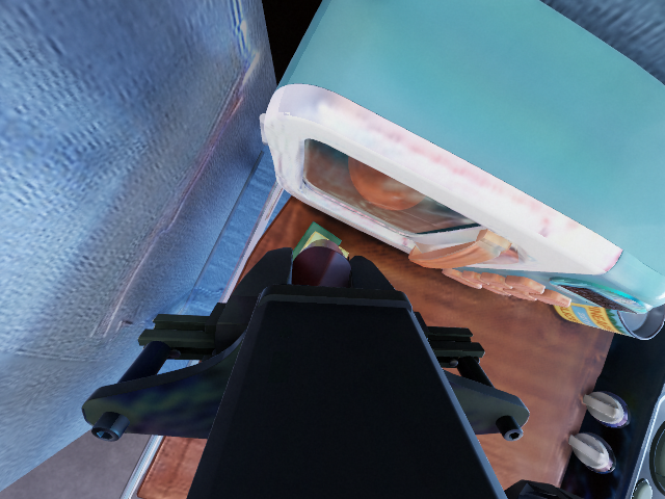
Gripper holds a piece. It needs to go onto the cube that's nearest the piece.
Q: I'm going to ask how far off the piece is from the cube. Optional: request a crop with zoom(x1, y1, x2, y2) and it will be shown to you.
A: zoom(240, 170, 390, 320)
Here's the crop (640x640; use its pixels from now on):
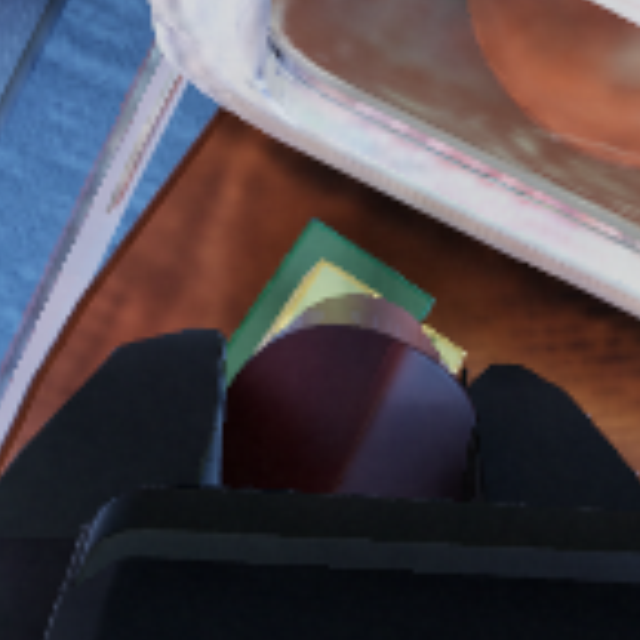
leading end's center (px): (355, 377)
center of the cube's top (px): (350, 378)
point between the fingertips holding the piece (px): (344, 441)
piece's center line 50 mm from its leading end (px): (348, 429)
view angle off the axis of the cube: 6.8 degrees
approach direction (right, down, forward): [-0.16, 0.01, 0.99]
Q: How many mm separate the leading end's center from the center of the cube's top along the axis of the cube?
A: Can't tell exactly from nearly end-on: probably 0 to 16 mm. A look from the side would help.
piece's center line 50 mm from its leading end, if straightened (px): (407, 389)
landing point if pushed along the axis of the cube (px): (351, 376)
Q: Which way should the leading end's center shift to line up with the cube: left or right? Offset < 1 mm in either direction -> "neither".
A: neither
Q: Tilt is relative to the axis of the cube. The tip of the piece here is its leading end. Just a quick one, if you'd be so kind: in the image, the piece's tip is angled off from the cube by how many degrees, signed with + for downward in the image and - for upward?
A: -5.2°
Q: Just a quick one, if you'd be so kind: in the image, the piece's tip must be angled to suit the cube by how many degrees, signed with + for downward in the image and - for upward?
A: +5.2°
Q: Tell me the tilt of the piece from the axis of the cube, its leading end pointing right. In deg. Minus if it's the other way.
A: 7.8
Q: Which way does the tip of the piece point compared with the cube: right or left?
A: Right
